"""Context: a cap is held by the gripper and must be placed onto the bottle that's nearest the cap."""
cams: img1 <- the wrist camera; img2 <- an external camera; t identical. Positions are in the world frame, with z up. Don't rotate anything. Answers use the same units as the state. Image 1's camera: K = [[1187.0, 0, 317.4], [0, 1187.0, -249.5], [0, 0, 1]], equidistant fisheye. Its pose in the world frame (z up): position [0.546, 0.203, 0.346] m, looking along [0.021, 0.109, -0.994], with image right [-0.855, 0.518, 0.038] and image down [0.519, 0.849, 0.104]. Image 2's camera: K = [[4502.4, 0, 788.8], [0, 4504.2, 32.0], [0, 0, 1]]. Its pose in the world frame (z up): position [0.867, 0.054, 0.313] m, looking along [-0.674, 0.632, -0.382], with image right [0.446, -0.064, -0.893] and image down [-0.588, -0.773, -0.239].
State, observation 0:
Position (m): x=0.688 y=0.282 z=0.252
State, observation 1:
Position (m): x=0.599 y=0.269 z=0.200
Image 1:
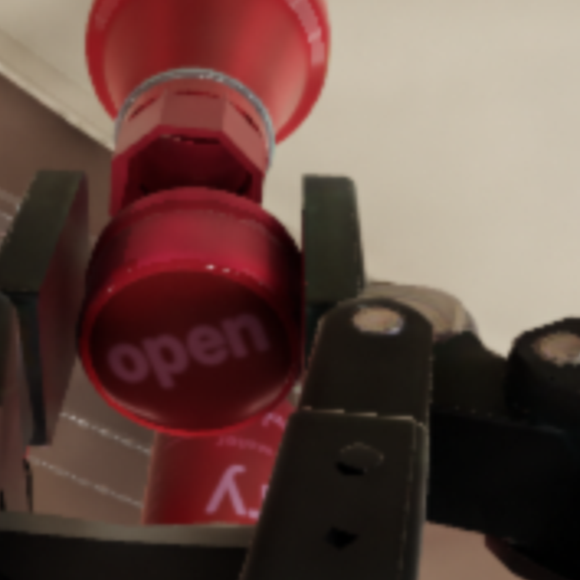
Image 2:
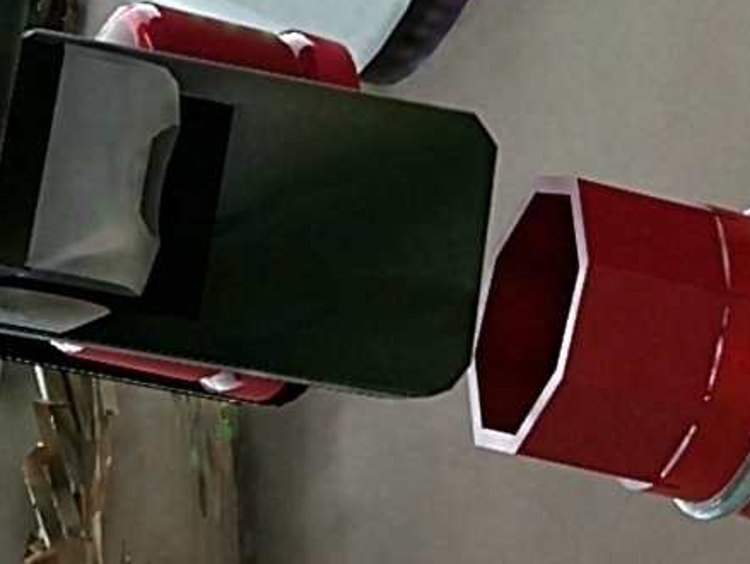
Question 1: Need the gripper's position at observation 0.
x=0.688 y=0.282 z=0.252
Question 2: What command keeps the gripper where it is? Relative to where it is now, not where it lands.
x=0.000 y=0.000 z=0.000
